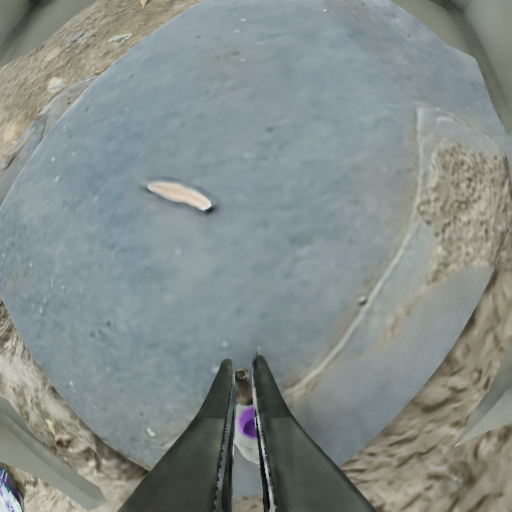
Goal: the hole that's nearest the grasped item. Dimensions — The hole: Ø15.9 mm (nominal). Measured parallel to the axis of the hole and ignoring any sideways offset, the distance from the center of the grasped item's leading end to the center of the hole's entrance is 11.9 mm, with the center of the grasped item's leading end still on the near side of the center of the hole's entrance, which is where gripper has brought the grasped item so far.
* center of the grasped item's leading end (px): (248, 397)
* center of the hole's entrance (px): (255, 422)
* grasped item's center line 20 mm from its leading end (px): (241, 376)
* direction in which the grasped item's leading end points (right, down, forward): [0.10, 0.84, 0.53]
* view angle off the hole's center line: 22.2 degrees
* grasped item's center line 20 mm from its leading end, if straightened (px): (241, 376)
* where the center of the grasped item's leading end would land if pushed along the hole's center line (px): (251, 408)
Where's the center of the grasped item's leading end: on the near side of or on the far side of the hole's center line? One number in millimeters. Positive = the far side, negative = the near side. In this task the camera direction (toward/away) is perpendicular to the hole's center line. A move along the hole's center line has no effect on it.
+8.3
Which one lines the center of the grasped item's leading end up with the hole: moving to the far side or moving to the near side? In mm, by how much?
near side, 8.3 mm
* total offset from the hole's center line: 8.3 mm
